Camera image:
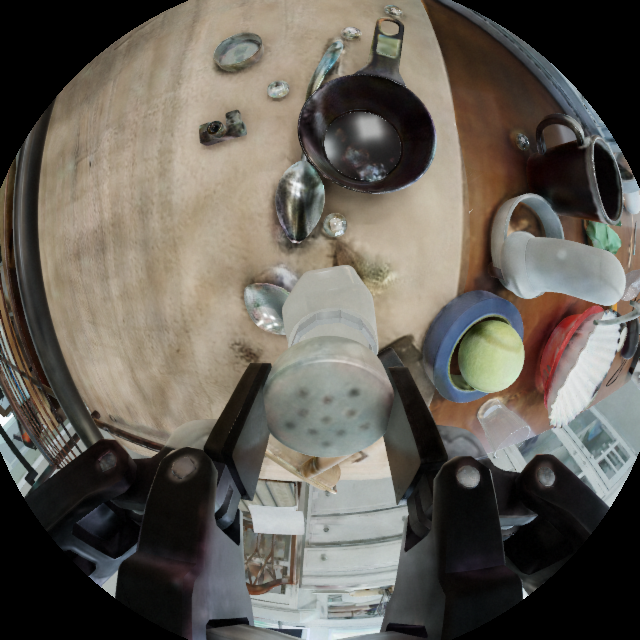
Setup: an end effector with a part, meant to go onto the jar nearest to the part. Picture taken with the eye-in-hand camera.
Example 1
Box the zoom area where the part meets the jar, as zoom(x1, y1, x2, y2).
zoom(200, 280, 410, 490)
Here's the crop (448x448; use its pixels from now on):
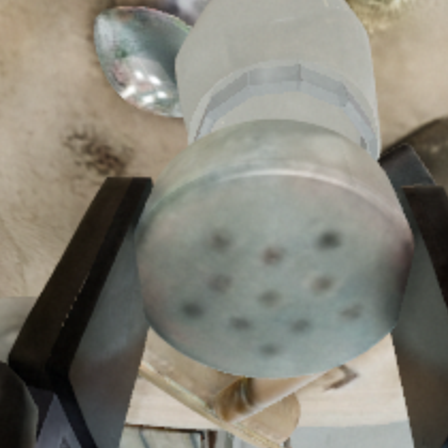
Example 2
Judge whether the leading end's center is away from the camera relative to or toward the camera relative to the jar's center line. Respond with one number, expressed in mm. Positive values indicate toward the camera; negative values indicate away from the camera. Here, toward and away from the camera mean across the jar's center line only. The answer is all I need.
-2.7
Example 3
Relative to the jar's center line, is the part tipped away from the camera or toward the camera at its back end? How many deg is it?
toward, 3 degrees
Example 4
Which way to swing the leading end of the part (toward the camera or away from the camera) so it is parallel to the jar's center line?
toward
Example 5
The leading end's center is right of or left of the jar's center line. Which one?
left
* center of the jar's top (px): (284, 170)
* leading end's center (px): (271, 230)
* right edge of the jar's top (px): (379, 167)
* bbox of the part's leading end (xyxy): [147, 115, 396, 318]
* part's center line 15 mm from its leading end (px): (271, 290)
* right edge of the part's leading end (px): (396, 225)
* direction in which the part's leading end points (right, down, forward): [0.03, -0.31, 0.95]
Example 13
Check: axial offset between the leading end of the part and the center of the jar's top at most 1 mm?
no
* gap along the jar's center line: 14.5 mm
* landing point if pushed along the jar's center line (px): (272, 182)
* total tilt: 3 degrees
